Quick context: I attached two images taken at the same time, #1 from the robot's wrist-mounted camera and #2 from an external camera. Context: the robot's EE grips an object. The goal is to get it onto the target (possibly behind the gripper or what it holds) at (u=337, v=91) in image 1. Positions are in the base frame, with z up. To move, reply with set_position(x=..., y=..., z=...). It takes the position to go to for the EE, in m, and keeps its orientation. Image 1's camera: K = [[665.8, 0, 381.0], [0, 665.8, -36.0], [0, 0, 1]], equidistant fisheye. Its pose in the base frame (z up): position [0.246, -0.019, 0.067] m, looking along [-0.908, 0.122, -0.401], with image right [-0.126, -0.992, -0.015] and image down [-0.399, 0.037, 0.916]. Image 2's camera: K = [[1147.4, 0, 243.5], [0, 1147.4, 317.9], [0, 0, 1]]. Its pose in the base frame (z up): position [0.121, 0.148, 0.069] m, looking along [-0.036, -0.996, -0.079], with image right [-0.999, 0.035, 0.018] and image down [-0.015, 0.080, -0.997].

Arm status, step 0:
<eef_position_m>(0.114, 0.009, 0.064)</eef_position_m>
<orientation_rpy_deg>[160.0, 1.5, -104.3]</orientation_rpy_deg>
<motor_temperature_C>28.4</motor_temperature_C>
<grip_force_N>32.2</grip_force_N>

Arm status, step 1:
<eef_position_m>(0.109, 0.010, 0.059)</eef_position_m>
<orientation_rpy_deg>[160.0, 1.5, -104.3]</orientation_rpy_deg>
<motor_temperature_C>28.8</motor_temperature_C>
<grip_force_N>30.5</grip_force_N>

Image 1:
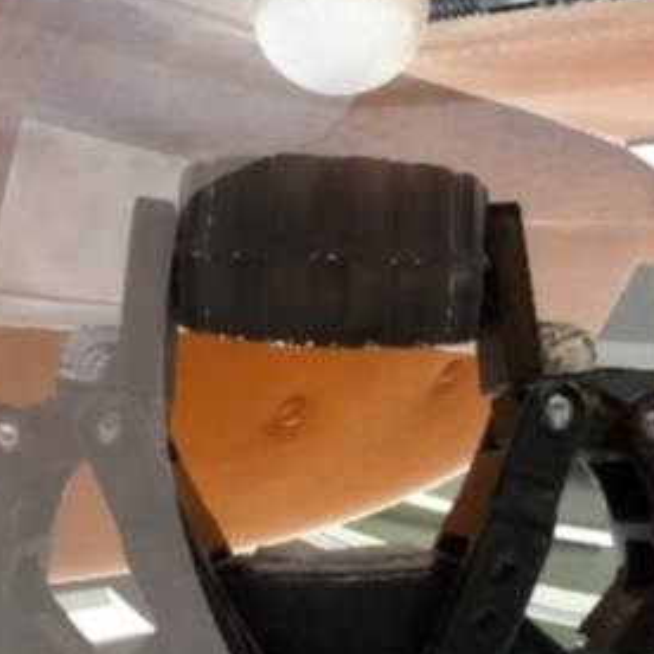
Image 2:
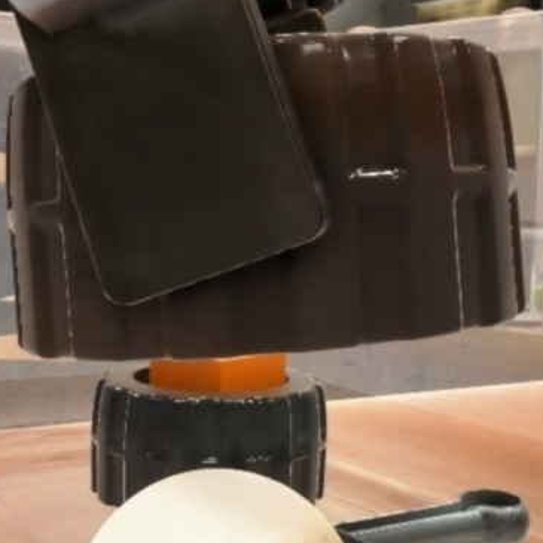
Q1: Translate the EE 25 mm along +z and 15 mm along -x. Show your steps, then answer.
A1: Now at (0.109, 0.010, 0.059)
Move by (-0.015, 0.000, 0.025)
x: 0.109 - 0.015 = 0.094
y: 0.010 + 0.000 = 0.010
z: 0.059 + 0.025 = 0.084
=> set_position(x=0.094, y=0.010, z=0.084)
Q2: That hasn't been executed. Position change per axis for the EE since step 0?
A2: (-0.005, 0.001, -0.005)
